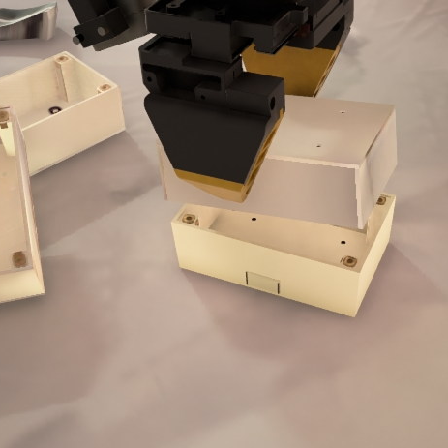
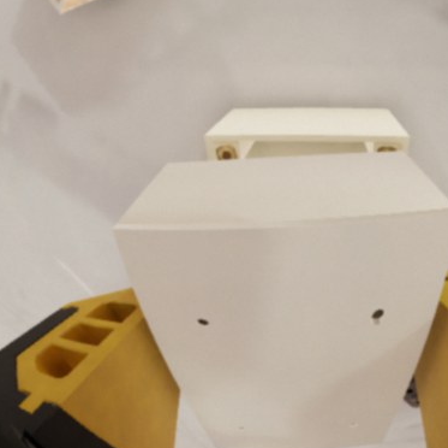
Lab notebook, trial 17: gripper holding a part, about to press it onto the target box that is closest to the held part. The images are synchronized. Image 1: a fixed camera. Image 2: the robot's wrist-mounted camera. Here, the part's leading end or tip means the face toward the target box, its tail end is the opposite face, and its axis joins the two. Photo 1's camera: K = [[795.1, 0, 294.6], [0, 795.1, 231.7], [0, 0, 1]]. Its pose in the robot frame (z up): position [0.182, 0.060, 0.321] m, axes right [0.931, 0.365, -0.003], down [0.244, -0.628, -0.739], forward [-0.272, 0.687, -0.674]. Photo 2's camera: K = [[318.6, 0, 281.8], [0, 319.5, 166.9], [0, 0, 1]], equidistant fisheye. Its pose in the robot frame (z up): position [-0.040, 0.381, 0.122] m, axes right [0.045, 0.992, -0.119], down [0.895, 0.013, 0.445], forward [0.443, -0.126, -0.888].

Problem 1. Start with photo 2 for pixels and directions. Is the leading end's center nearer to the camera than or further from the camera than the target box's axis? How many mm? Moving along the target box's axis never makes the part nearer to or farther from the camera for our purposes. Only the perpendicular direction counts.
Further, 0.3 mm
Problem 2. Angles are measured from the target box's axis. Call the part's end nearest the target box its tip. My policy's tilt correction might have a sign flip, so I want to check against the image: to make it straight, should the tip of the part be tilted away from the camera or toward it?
The tip should be tilted toward the camera.
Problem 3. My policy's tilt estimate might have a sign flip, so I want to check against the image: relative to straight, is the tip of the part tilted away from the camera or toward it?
The tip is tilted away from the camera.
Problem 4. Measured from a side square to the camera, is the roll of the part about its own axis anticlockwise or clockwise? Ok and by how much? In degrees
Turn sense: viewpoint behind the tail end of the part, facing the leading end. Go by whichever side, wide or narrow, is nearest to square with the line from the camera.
Anticlockwise, 1°
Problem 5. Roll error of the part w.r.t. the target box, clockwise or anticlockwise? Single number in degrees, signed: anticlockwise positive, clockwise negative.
+1
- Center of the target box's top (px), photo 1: (285, 208)
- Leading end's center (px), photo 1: (282, 181)
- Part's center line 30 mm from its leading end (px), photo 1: (278, 132)
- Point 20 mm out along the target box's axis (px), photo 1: (285, 180)
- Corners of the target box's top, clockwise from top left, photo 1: (222, 153), (396, 195), (360, 273), (170, 222)
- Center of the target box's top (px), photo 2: (306, 264)
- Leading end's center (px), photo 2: (293, 305)
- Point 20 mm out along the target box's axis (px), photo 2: (302, 301)
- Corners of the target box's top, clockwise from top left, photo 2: (203, 134), (410, 136), (370, 339), (241, 333)
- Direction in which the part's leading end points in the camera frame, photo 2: [0.01, -0.34, 0.94]
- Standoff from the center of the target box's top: 21.9 mm
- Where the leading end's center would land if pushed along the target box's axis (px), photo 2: (298, 263)
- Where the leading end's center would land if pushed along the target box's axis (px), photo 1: (283, 211)
